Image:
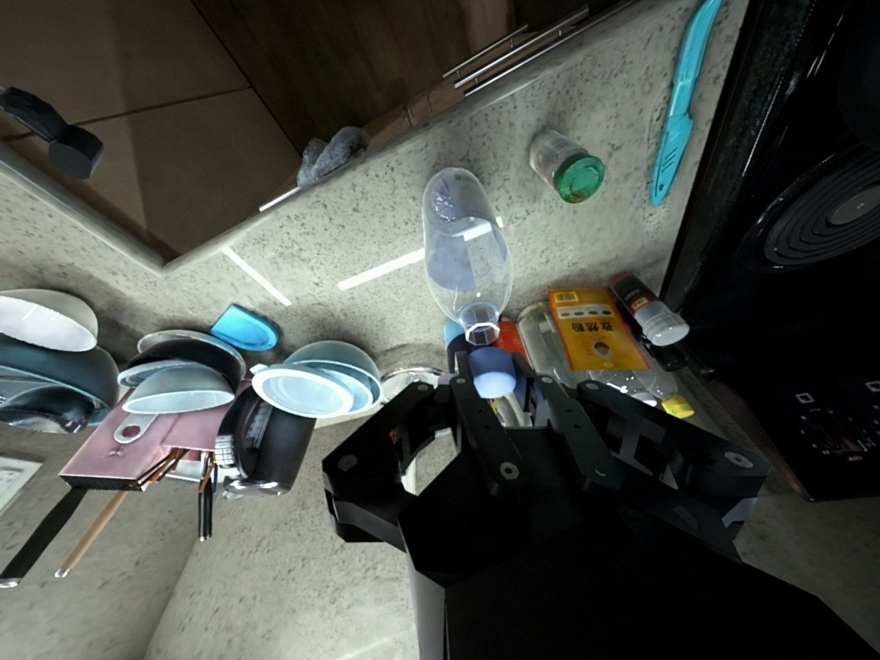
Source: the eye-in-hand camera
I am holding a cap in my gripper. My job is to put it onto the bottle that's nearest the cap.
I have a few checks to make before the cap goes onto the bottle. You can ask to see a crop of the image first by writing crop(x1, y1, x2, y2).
crop(430, 310, 530, 410)
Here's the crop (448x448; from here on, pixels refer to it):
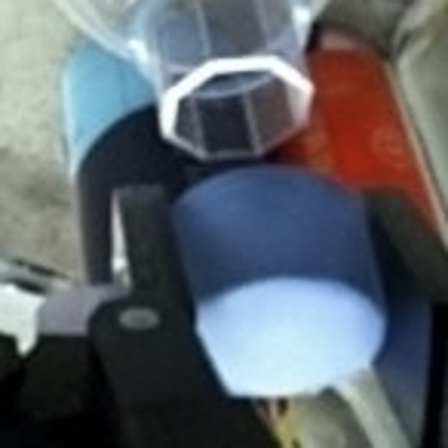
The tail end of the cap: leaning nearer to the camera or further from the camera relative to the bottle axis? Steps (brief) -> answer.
If it were straight, the cap would be seen about 56° from end-on
It's seen about 52° from end-on
Its tail end leans 56 - 52 = 4° nearer to the camera, so its leading end points further from the camera
Final answer: Nearer
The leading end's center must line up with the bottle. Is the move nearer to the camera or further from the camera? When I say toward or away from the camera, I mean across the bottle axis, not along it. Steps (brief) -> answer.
Leading end at (260, 233), bottle at (236, 111)
Gap along the axis ≈ 22.3 mm
Pushed straight on, it lands at (235, 118)
Its miss has a component of 6.6 px further from the camera
Scale that way ≈ 4.03 px/mm
Offset = 6.6 / 4.03 = 1.6 mm
Final answer: Nearer
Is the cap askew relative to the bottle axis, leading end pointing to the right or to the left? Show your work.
Leading end at (260, 233)
10 mm back along its center line: (270, 289)
If it were straight, that would be at (273, 292)
The difference has a component of 2.9 px to the left
At about 7.19 px/mm, that's 2.9 / 7.19 = 0.4 mm
Its tail end leans asin(0.4 / 10) = 2° that way, so its leading end points to the right
Final answer: Right
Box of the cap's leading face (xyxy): [158, 164, 364, 294]
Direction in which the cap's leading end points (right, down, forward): [0.00, -0.69, 0.72]
